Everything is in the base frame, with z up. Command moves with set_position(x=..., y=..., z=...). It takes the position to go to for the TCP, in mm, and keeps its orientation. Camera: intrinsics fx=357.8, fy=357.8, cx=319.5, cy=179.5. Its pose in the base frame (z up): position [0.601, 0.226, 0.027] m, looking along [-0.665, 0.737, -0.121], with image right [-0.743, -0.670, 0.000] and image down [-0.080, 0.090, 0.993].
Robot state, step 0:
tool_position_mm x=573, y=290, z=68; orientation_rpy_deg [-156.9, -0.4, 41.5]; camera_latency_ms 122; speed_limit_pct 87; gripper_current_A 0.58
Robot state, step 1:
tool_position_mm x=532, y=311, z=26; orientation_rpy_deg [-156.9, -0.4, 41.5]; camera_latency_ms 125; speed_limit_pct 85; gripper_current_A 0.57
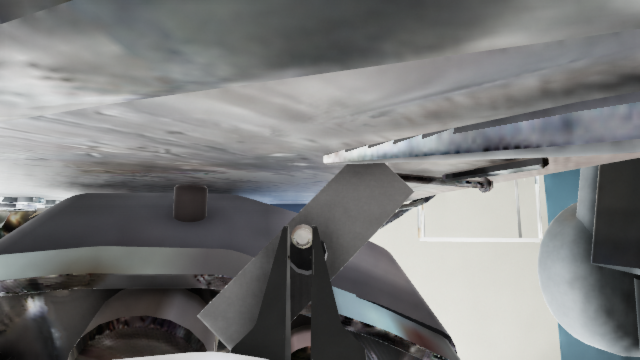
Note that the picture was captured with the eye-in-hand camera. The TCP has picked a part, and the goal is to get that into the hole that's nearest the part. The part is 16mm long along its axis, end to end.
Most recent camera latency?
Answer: 125 ms
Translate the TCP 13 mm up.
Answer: set_position(x=532, y=311, z=39)
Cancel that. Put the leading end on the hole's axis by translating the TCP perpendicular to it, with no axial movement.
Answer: set_position(x=531, y=310, z=32)
